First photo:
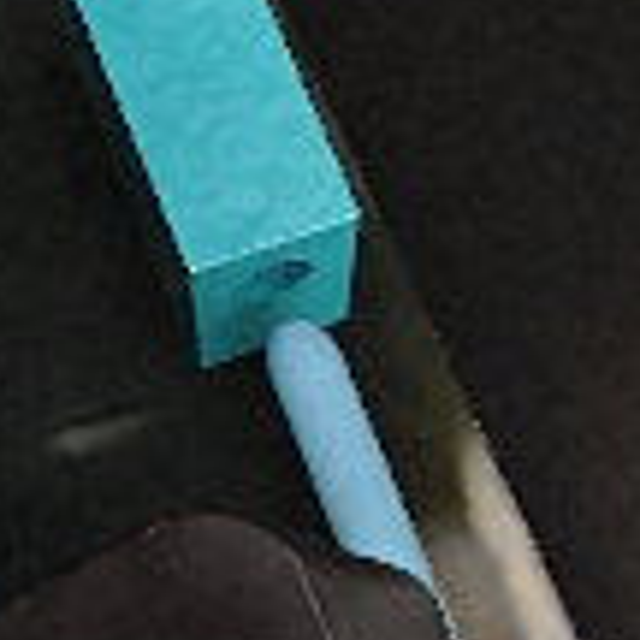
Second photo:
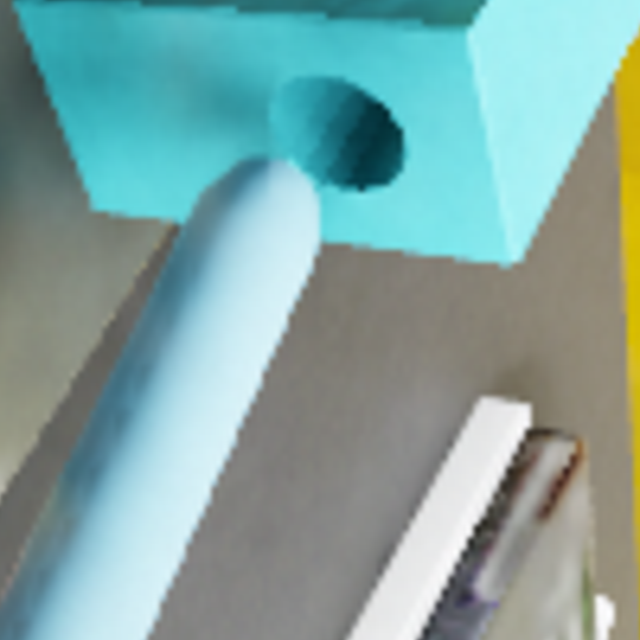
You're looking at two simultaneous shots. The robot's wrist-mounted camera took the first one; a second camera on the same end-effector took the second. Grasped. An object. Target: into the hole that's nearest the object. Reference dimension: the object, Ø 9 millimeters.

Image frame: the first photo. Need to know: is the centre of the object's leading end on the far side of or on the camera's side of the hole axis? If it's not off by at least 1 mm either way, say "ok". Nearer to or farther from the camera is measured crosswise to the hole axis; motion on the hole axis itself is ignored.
far side
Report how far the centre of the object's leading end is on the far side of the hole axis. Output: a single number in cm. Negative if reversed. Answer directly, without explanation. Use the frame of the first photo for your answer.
0.2
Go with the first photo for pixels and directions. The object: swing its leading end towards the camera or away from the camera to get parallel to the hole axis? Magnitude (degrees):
7.4 degrees towards
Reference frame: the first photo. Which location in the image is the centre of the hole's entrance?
(271, 281)
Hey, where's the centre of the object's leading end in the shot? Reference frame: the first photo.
(292, 334)
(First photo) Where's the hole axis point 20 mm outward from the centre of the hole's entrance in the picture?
(333, 426)
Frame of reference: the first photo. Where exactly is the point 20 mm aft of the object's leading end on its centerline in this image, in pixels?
(350, 475)
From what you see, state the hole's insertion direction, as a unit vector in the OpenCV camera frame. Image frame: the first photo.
[-0.41, -0.89, 0.18]
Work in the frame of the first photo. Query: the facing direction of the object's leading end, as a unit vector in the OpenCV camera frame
[-0.40, -0.86, 0.31]
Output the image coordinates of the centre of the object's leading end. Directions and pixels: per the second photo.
(270, 194)
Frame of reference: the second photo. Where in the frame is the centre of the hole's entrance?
(337, 134)
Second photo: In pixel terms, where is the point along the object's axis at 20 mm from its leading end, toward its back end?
(175, 397)
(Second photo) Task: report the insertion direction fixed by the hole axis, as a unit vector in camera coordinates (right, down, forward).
[0.44, -0.74, 0.50]
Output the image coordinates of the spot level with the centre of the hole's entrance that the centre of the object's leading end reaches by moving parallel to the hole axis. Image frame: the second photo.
(309, 132)
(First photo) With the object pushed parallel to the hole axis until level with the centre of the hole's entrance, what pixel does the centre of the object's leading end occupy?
(272, 287)
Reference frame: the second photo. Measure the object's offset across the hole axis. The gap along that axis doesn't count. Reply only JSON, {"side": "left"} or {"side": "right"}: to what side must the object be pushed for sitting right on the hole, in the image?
{"side": "right"}
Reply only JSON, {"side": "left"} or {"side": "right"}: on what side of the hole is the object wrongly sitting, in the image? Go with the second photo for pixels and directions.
{"side": "left"}
